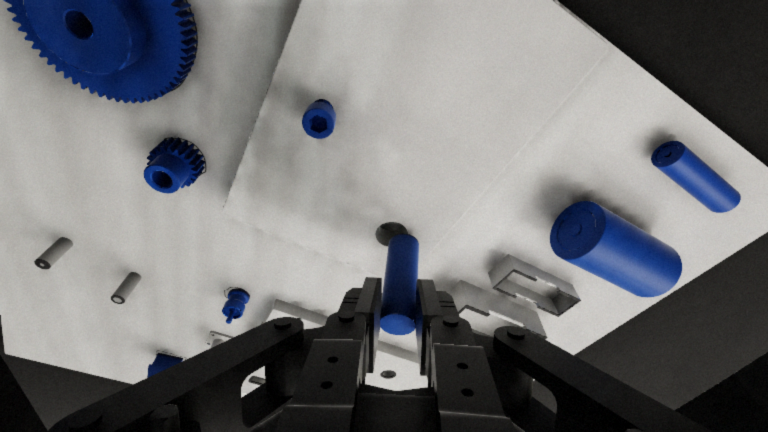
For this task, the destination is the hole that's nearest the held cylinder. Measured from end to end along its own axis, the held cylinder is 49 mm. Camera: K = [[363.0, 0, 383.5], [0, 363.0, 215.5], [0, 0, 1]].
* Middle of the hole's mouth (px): (391, 234)
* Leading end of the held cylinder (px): (403, 243)
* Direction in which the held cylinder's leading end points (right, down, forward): [0.10, -0.64, 0.76]
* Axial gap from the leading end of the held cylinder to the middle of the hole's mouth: 3 mm
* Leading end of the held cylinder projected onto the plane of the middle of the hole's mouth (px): (403, 240)
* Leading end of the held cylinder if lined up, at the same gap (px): (391, 237)
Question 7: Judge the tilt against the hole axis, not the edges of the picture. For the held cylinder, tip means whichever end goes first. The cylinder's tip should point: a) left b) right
a
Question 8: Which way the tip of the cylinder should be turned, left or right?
It should be turned to the left.
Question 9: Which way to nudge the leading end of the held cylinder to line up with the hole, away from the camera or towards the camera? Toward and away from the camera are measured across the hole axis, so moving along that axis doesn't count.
Towards
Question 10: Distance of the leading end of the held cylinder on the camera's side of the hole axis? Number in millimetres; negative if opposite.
-5
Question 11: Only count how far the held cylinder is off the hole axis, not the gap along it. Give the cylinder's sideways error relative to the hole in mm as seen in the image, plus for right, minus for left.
+6 mm
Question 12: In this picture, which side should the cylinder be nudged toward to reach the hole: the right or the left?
It should be nudged toward the left.
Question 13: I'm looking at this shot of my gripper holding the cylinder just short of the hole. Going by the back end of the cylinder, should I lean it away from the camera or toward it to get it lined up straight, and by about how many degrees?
Toward the camera, 3°
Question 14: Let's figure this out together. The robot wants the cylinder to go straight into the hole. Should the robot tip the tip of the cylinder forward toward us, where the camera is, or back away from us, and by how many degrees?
Back away from us, 3 degrees.
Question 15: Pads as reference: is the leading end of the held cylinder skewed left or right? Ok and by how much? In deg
Right, 3°
